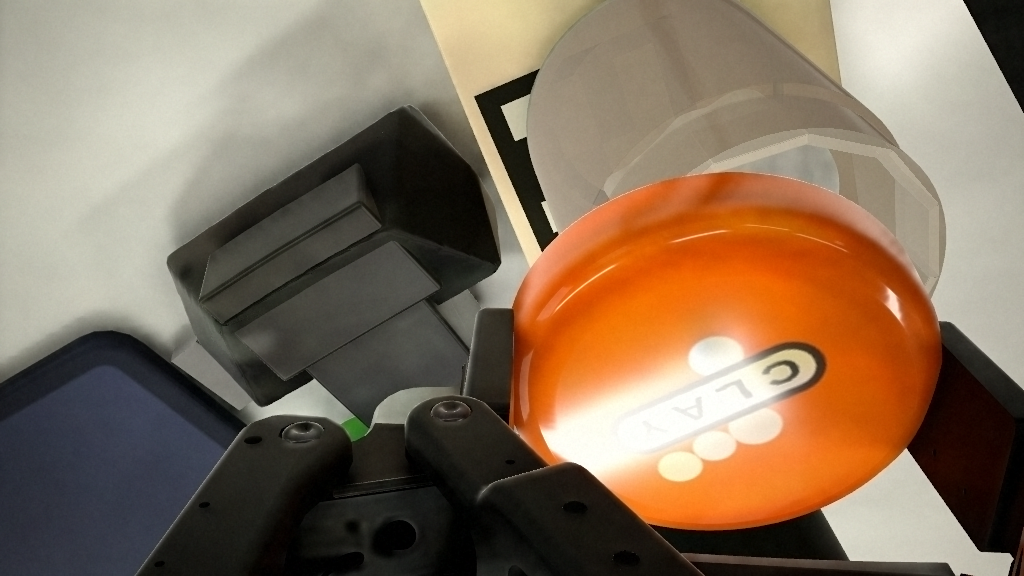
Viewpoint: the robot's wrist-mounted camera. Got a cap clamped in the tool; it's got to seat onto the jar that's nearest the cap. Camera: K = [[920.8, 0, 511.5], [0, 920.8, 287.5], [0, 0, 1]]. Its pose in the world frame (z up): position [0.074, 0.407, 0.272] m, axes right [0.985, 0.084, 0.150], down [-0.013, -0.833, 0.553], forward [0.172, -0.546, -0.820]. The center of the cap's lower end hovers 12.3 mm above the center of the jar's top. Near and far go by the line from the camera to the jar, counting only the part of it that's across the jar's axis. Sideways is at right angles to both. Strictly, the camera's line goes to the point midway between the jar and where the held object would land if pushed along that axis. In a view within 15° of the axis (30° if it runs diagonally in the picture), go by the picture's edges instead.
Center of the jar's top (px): [778, 292]
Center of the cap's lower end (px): [709, 345]
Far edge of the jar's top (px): [836, 393]
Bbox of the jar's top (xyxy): [615, 138, 940, 419]
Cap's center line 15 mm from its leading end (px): [720, 405]
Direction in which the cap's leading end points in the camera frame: [0.05, -0.61, 0.79]
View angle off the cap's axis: 42 deg
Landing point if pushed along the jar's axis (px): [688, 306]
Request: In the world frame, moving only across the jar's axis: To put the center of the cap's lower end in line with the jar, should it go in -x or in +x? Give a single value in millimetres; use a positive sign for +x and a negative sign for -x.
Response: 17.5
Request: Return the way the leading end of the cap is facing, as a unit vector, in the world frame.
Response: [0.20, 0.08, -0.98]
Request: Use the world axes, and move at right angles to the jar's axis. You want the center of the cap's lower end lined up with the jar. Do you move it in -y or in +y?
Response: +y
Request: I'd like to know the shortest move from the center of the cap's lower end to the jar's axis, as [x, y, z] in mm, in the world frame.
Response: [17.5, 2.9, 0.0]
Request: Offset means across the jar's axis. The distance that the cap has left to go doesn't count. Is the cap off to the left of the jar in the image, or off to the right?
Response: It's off to the left.
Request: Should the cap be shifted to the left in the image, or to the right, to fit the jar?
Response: It should be shifted to the right.
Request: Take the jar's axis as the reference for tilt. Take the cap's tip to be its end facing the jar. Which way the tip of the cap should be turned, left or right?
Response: It should be turned to the left.
